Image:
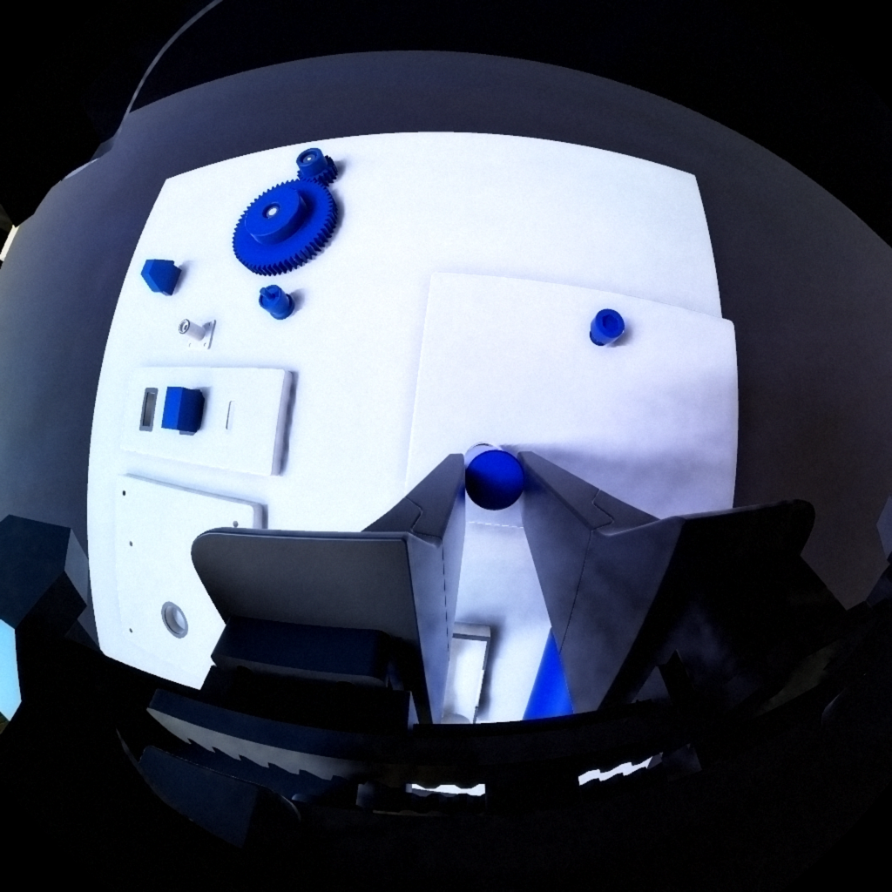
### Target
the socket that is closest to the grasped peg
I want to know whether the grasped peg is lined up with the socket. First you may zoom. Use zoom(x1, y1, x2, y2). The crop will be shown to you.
zoom(430, 410, 530, 510)
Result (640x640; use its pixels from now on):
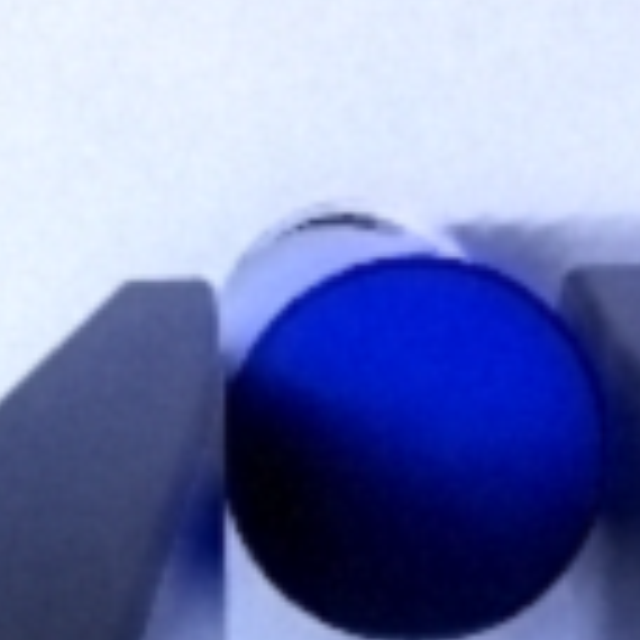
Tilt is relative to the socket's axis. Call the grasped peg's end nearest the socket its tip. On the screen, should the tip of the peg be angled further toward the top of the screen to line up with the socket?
No
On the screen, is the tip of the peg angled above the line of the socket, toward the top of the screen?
Yes
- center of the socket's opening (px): (355, 336)
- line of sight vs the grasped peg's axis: 6.0 deg
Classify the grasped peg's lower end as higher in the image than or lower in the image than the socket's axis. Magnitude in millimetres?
lower, 1.3 mm
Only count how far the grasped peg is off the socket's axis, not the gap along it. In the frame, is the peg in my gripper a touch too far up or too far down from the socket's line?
down
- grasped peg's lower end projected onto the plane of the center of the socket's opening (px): (330, 358)
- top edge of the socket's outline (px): (354, 198)
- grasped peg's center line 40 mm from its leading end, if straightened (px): (349, 354)
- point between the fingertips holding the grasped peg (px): (357, 382)
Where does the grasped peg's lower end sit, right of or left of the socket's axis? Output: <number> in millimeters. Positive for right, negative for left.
-1.5
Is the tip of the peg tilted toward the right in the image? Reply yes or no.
no
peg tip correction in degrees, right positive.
2.9
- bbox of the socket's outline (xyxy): [218, 199, 491, 472]
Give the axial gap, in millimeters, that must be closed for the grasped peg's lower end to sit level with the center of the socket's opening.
Hard to tell when looking along the axis: probably 0 to 7 mm. A look from the side would settle it.
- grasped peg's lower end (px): (331, 358)
